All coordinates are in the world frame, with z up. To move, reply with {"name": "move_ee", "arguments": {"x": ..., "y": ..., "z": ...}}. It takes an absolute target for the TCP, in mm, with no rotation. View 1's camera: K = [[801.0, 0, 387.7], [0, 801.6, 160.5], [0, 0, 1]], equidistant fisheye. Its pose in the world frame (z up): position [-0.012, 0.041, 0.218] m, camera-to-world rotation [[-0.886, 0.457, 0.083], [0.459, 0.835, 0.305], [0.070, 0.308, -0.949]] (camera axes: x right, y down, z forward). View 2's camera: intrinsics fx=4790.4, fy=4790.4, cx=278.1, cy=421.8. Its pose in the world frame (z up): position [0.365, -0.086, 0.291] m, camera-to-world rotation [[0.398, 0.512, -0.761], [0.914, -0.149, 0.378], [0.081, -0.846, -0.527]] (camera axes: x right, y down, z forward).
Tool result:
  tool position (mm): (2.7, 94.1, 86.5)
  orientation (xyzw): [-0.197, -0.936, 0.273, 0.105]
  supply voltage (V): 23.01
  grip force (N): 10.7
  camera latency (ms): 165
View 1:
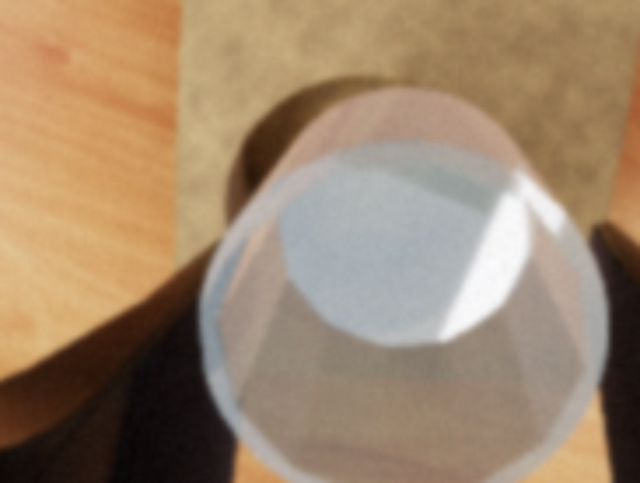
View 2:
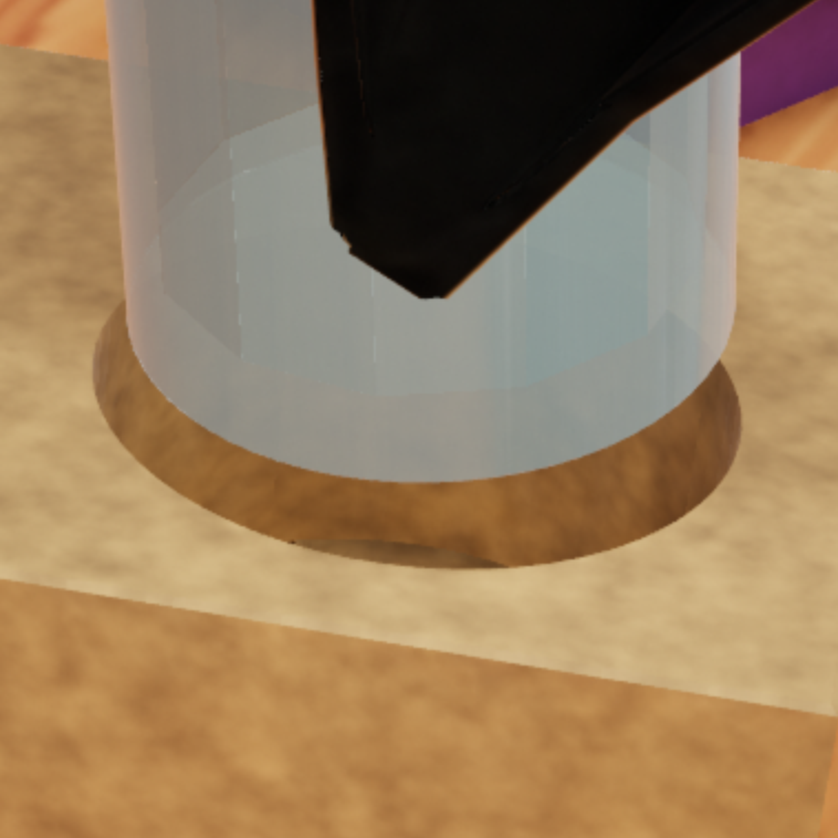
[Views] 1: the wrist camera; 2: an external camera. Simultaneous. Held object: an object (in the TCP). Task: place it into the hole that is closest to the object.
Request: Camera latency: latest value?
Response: 165 ms
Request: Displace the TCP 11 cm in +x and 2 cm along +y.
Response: {"name": "move_ee", "arguments": {"x": 112.7, "y": 114.1, "z": 86.5}}
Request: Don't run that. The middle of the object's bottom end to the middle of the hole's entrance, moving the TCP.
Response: {"name": "move_ee", "arguments": {"x": 10.0, "y": 89.8, "z": 81.5}}
